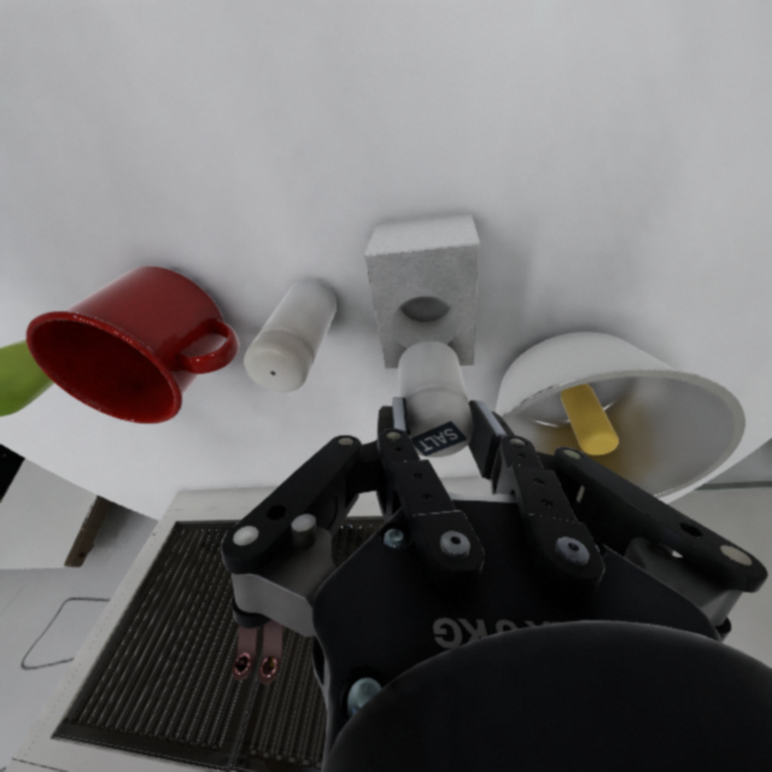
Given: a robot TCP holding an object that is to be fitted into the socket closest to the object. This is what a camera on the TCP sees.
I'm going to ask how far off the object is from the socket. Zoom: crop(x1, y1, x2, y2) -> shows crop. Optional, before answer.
crop(320, 240, 580, 500)
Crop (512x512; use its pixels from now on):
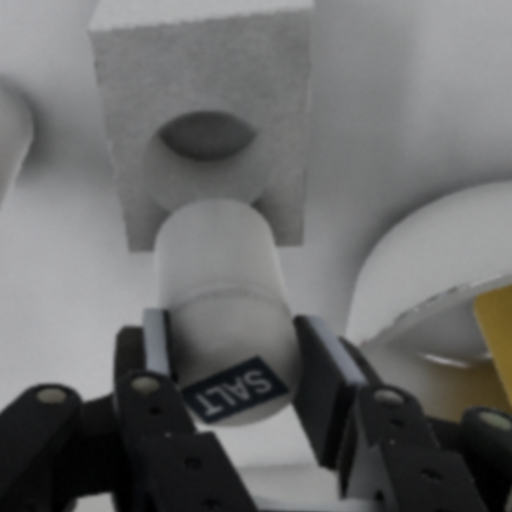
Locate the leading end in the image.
(212, 242)
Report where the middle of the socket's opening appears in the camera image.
(205, 169)
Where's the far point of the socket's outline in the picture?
(203, 221)
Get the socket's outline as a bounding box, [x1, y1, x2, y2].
[141, 110, 270, 220]
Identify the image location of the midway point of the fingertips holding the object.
(224, 348)
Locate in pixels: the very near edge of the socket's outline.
(206, 110)
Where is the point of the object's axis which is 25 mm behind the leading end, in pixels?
(219, 296)
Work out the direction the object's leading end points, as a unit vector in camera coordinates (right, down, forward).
[0.02, -0.67, 0.74]
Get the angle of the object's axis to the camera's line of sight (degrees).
38
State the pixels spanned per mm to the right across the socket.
3.3
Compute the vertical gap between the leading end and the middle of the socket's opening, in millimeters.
6.2
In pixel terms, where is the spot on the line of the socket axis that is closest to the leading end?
(204, 180)
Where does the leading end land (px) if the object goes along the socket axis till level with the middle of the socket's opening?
(213, 231)
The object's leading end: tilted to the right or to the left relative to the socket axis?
left
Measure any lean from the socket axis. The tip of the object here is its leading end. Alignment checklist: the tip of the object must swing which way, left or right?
right
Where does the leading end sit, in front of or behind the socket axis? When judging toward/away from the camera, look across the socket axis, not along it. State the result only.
behind
